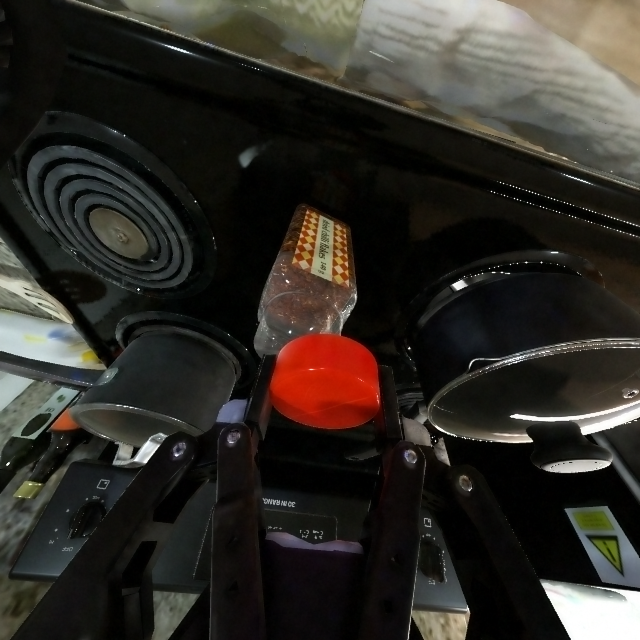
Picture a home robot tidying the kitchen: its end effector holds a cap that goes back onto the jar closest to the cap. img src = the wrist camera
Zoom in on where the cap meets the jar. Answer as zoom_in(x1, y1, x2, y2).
zoom_in(220, 280, 490, 550)
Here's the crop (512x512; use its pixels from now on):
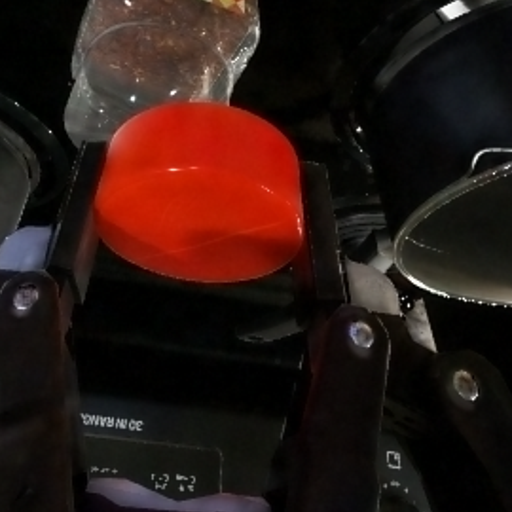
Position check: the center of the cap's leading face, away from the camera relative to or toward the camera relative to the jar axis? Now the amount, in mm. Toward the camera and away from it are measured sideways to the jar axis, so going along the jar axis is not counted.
away, 3.6 mm
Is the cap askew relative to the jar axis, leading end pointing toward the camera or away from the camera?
away
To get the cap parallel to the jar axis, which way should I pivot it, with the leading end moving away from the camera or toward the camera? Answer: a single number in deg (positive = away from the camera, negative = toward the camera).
-4
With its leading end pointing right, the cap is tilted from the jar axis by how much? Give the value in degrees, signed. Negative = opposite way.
2
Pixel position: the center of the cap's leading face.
(201, 167)
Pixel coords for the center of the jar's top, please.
(146, 134)
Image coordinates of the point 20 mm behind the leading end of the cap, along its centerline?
(195, 229)
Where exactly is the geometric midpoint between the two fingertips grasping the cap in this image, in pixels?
(201, 159)
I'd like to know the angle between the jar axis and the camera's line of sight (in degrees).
53°
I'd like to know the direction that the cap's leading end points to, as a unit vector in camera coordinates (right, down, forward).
[0.10, -0.65, 0.75]
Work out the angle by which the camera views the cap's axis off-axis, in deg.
53°
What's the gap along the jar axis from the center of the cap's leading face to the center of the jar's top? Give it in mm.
7.1 mm
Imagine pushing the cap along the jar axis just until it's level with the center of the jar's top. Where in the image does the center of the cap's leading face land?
(202, 148)
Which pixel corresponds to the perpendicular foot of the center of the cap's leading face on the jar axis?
(143, 154)
